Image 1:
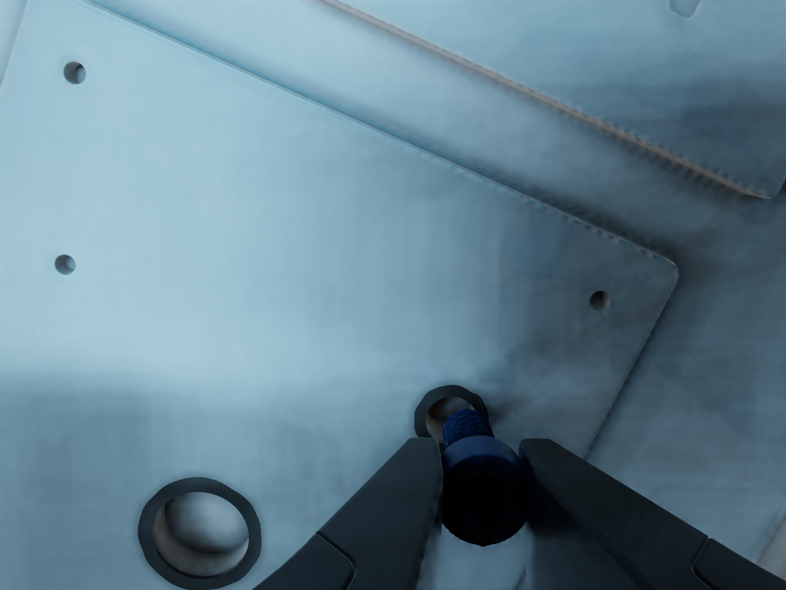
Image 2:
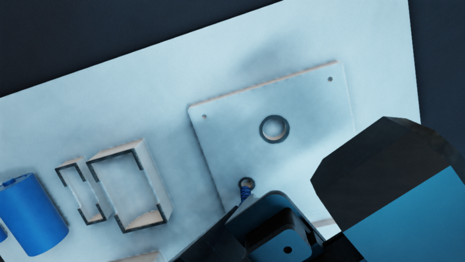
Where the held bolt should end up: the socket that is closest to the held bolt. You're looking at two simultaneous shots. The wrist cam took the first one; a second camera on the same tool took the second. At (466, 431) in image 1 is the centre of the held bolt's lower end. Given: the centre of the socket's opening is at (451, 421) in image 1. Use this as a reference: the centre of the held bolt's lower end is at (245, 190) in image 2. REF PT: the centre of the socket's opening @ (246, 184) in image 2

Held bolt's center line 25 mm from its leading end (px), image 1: (482, 492)
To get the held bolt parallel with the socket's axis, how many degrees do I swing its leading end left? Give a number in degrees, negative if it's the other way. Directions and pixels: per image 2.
-4
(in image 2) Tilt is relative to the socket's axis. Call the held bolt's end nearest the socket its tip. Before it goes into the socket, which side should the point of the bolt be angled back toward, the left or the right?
It should be angled back toward the right.
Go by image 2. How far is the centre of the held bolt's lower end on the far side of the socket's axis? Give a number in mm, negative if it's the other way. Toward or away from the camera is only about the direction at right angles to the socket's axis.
+2
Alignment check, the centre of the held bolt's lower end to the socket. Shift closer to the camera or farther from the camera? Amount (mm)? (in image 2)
Closer, 2 mm
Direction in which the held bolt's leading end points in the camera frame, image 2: [-0.03, -0.38, 0.93]
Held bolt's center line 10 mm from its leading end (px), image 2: (246, 198)
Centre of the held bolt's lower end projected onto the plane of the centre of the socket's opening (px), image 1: (463, 417)
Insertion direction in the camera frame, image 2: [0.05, -0.32, 0.94]
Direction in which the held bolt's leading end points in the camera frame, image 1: [0.01, -0.14, 0.99]
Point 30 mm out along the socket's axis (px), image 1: (469, 509)
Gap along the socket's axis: 6 mm
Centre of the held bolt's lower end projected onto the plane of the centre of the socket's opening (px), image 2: (245, 186)
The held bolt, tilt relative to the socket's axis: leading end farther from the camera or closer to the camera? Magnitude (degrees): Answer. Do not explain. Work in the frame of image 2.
Closer, 3°
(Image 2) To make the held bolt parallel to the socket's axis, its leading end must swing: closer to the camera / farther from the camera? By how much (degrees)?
Farther, 3°
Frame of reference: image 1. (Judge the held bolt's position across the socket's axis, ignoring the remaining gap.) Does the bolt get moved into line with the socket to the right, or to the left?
left
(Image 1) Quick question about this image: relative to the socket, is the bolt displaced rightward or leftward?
It's displaced rightward.
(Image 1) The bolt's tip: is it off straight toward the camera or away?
Away, by 5°.
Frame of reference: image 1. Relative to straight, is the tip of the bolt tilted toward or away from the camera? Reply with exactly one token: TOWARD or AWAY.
AWAY
